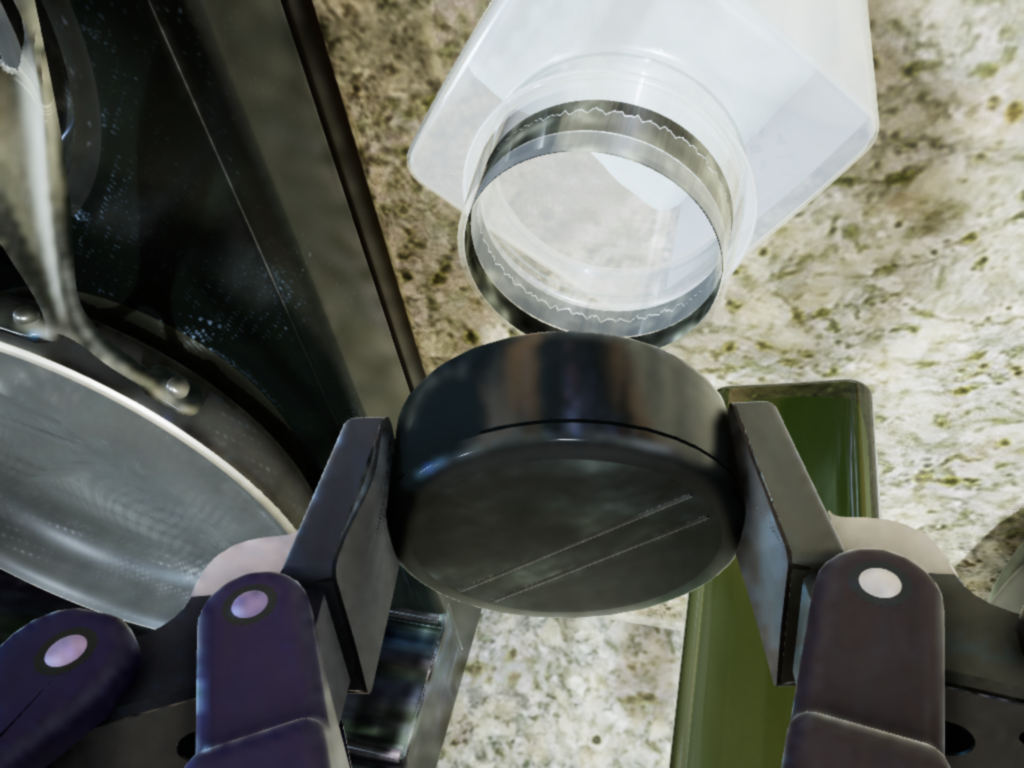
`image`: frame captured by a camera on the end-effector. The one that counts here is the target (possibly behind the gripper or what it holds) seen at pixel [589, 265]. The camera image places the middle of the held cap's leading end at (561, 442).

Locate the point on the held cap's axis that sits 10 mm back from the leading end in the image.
(563, 493)

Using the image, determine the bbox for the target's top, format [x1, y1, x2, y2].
[456, 142, 731, 361]

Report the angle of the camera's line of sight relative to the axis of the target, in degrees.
40.8

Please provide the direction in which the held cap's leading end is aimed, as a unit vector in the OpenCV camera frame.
[0.02, -0.77, 0.64]

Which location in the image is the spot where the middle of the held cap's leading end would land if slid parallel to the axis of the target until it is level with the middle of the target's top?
(592, 322)

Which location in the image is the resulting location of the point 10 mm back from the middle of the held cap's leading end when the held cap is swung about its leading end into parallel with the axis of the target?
(549, 490)

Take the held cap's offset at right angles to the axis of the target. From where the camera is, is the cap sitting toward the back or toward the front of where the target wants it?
back

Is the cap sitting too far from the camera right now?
Yes

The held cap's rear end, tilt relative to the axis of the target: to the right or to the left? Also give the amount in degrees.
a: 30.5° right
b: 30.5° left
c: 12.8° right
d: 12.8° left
c

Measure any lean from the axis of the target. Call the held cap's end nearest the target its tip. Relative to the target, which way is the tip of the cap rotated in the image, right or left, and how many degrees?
Left, 12.8 degrees

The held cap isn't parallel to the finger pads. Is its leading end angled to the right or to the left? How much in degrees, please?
0.1° right

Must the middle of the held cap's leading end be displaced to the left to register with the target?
yes

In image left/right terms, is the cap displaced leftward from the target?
No
